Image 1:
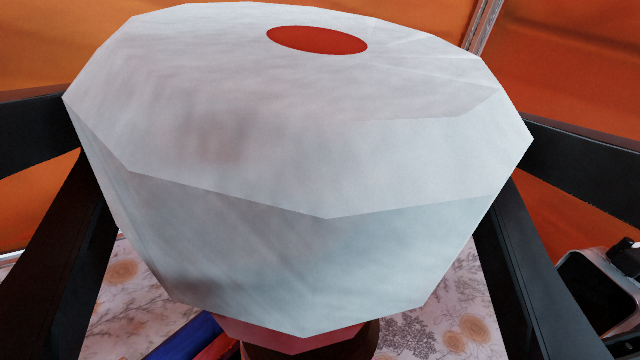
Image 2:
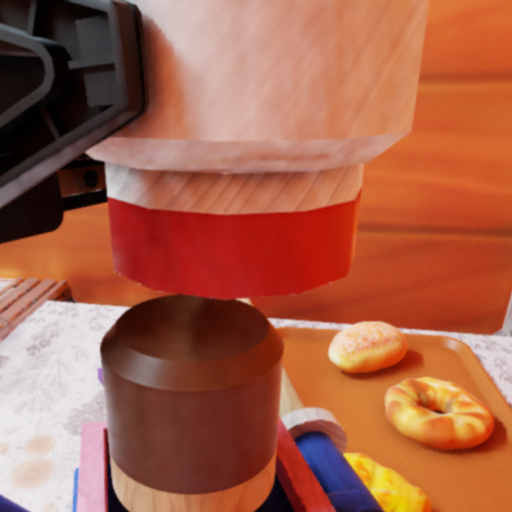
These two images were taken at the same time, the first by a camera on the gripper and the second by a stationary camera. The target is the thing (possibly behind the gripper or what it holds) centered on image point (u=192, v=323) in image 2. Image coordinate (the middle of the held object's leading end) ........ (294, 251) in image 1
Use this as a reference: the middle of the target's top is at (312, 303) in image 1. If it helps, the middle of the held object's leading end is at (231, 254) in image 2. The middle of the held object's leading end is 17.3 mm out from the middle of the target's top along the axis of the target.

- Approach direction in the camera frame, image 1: [-0.13, 0.79, 0.60]
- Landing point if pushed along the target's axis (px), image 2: (230, 319)
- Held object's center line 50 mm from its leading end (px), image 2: (234, 17)
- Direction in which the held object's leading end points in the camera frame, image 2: [0.00, 0.92, 0.40]
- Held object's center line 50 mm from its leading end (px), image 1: (311, 92)
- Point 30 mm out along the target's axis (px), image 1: (325, 240)
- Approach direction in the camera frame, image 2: [-0.02, 0.91, 0.42]
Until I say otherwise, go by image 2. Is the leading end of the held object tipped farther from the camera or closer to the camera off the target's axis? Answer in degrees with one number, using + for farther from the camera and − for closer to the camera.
-1.3
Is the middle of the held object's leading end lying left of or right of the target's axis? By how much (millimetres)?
Right, 9 mm
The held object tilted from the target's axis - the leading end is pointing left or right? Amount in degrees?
Right, 0.8°
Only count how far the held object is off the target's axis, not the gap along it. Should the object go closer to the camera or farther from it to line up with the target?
Closer
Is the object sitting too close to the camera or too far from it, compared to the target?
Too far
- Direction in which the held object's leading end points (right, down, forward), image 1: [-0.12, 0.78, 0.62]
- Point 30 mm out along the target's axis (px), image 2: (191, 203)
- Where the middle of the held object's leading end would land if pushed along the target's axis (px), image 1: (290, 285)
